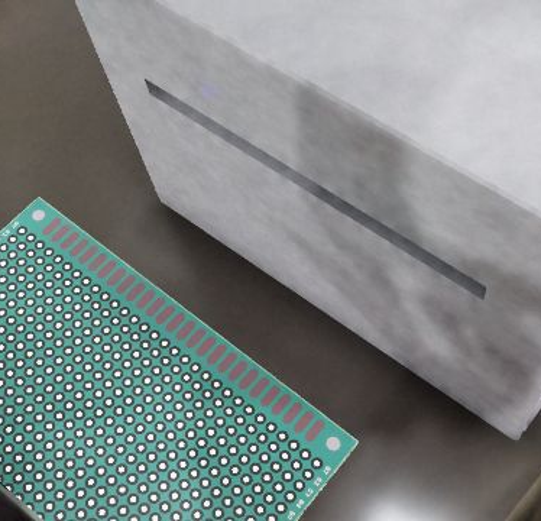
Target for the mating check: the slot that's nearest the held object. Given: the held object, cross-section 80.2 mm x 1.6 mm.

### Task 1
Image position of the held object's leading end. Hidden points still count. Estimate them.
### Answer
(187,311)
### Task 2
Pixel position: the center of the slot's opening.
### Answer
(300,180)
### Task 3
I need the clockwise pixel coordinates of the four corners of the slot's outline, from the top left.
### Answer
(143,77), (486,287), (483,300), (149,94)
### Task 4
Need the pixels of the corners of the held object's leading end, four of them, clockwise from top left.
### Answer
(39,196), (358,440), (357,443), (40,200)
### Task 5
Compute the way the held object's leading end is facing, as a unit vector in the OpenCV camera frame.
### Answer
[0.65, -0.67, 0.36]
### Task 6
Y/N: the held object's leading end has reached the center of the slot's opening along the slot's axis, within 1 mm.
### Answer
no
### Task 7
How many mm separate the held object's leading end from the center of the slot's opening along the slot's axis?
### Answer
35 mm
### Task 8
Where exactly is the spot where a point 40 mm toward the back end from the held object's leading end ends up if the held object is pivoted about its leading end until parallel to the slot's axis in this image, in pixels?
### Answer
(46,476)
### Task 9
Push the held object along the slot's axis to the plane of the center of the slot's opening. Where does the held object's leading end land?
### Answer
(300,179)
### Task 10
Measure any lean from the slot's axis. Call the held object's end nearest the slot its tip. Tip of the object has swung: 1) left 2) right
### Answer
2
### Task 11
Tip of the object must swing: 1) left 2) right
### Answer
1
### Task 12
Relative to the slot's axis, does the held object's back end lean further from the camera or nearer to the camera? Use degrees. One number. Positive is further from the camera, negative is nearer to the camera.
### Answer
-8
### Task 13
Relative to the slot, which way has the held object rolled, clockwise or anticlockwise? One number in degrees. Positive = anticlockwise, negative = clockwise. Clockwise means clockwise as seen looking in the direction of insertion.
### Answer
-5
